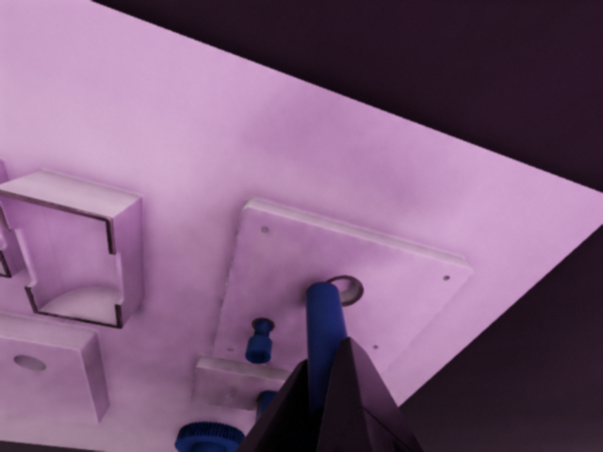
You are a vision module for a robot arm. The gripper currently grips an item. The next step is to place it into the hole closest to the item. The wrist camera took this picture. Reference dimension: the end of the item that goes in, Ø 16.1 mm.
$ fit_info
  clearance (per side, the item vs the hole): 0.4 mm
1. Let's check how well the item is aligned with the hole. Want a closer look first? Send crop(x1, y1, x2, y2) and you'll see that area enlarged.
crop(240, 260, 390, 410)
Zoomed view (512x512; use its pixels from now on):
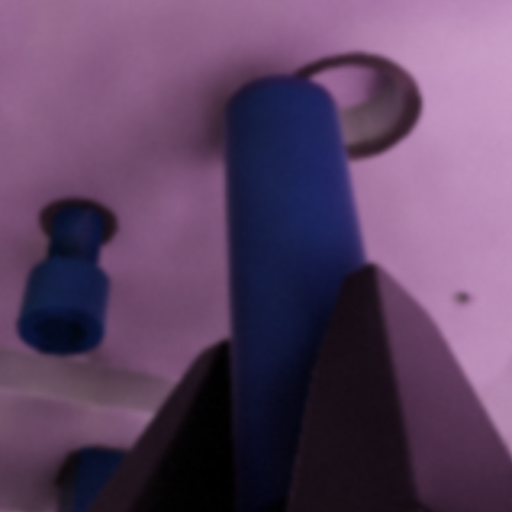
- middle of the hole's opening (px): (346, 109)
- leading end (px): (279, 114)
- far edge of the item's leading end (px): (286, 154)
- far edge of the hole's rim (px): (351, 149)
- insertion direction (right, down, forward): [0.00, -0.51, 0.86]
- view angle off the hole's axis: 47°
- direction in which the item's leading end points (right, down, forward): [-0.01, -0.51, 0.86]
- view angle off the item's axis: 47°
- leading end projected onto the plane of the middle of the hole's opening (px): (277, 86)
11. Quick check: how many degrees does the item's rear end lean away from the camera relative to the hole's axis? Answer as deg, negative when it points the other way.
0
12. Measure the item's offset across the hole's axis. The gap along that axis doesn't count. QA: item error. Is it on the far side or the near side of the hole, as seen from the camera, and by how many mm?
Near side, 6.3 mm
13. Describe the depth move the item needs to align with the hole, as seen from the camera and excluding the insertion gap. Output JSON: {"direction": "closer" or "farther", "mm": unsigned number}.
{"direction": "farther", "mm": 6.3}
